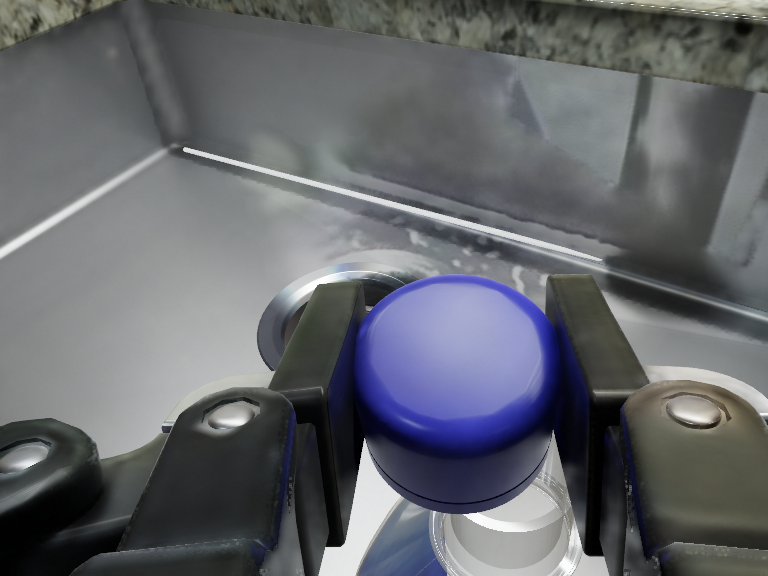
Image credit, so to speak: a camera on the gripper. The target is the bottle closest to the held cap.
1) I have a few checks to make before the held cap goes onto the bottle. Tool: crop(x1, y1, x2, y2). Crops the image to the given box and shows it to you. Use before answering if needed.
crop(250, 196, 630, 576)
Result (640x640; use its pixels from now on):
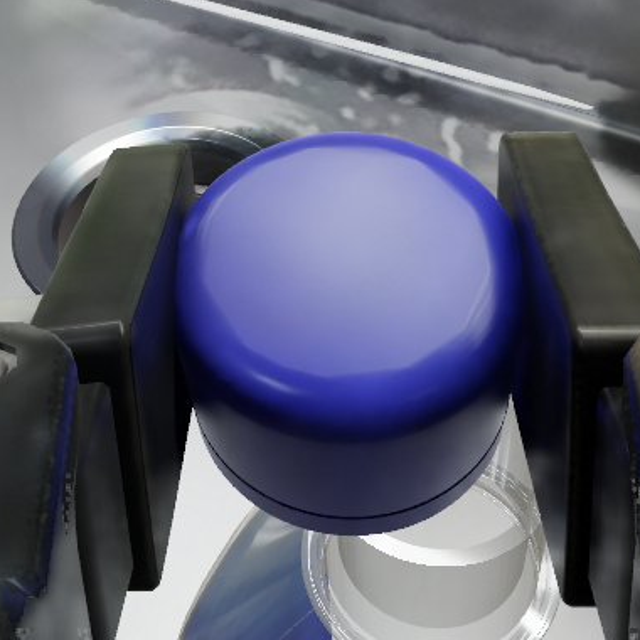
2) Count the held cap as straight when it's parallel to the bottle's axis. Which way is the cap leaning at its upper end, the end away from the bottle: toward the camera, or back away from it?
Toward the camera
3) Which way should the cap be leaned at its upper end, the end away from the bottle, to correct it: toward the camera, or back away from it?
Back away from it
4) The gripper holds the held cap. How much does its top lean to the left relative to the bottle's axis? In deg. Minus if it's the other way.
-1
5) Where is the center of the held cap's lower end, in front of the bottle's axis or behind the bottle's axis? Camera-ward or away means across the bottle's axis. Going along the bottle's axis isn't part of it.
in front
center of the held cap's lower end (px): (348, 385)
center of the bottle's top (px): (434, 454)
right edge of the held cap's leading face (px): (506, 390)
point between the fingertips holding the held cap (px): (341, 235)
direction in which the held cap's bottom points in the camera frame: [0.10, 0.65, 0.75]
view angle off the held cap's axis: 29°
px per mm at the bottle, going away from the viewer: 8.1
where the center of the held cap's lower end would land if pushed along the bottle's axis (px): (352, 474)
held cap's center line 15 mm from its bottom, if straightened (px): (342, 281)
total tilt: 8°
